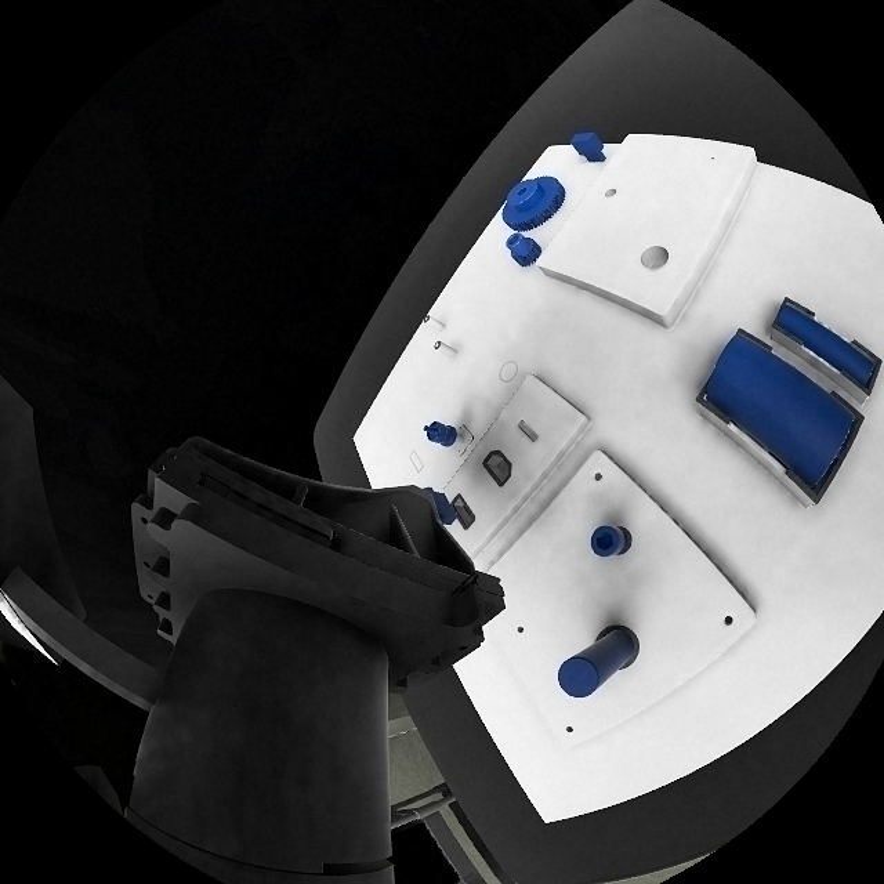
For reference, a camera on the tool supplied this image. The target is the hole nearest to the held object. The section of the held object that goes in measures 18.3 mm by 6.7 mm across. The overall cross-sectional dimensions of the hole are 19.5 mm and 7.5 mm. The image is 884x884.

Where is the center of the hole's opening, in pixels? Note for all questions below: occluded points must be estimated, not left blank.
(462, 511)
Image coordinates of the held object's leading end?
(447, 508)
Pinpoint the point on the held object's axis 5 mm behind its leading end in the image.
(440, 508)
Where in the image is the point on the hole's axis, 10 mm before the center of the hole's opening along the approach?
(450, 509)
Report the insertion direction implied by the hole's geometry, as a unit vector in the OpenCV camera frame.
[0.73, 0.24, 0.63]
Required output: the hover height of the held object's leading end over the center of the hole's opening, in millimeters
22 mm
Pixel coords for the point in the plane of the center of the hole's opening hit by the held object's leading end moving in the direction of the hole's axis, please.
(473, 512)
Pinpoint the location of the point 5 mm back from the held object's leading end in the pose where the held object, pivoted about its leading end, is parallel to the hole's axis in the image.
(440, 507)
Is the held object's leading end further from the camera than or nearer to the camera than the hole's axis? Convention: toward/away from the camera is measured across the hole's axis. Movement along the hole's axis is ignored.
nearer
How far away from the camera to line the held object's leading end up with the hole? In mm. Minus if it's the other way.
10
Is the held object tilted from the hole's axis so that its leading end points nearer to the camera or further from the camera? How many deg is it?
0 degrees
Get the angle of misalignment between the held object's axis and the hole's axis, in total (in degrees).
1 degree
